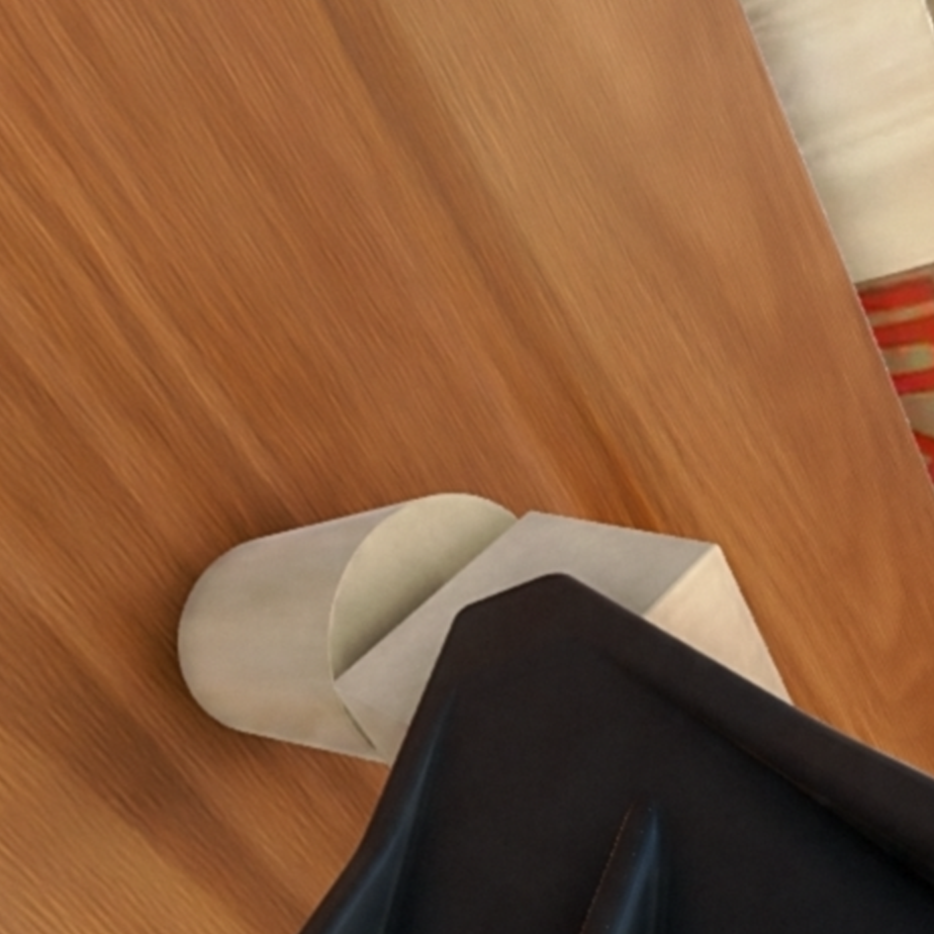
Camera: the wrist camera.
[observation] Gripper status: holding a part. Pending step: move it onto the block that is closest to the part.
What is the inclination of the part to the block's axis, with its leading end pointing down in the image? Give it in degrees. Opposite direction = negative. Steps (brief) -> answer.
Leading end at (499, 696)
10 mm back along its center line: (555, 720)
If it were straight, that would be at (559, 711)
The difference has a component of 9.2 px down in the image
At about 10.0 px/mm, that's 9.2 / 10.0 = 0.9 mm
Its rear end leans asin(0.9 / 10) = 5° that way, so its leading end points up in the image
Answer: -5
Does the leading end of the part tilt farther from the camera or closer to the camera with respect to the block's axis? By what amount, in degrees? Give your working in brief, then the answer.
If it were straight, the part would be seen about 39° from end-on
It's seen about 38° from end-on
Its rear end leans 39 - 38 = 1° closer to the camera, so its leading end points farther from the camera
Answer: farther, 1°
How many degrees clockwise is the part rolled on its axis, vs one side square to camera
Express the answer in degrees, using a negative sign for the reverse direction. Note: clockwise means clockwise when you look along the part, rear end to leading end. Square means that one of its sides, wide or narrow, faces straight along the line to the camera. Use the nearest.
28
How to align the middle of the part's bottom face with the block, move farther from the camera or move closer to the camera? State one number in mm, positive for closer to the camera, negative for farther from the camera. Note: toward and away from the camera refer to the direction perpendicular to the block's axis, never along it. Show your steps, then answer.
Leading end at (499, 696), block at (454, 633)
Gap along the axis ≈ 7.5 mm
Pushed straight on, it lands at (459, 685)
Its miss has a component of 17.2 px farther from the camera
Scale that way ≈ 7.12 px/mm
Offset = 17.2 / 7.12 = 2.4 mm
Answer: 2.4
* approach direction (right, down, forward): [-0.63, -0.04, 0.77]
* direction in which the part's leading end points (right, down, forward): [-0.60, -0.13, 0.79]
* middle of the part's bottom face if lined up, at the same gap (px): (494, 641)
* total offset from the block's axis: 6.1 mm
